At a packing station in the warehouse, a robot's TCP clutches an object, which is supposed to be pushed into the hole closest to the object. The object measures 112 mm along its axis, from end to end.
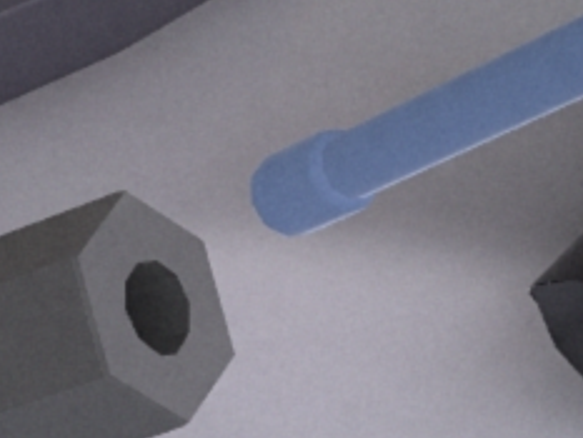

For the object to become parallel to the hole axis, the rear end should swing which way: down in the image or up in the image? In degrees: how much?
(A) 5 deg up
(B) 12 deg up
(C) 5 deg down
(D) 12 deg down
C

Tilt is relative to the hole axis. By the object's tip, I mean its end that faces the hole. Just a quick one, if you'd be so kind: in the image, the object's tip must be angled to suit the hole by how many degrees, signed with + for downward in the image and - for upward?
-5°

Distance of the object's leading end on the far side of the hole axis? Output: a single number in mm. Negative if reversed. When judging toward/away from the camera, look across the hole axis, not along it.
-3

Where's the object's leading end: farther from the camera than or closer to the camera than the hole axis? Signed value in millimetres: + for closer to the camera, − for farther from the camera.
3

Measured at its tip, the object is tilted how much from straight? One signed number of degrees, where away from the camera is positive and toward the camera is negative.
+8°
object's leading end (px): (280, 199)
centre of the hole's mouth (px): (157, 306)
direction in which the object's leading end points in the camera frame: [-0.66, 0.32, 0.68]
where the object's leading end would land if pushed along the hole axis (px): (116, 259)
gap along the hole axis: 17 mm
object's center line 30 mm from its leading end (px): (552, 59)
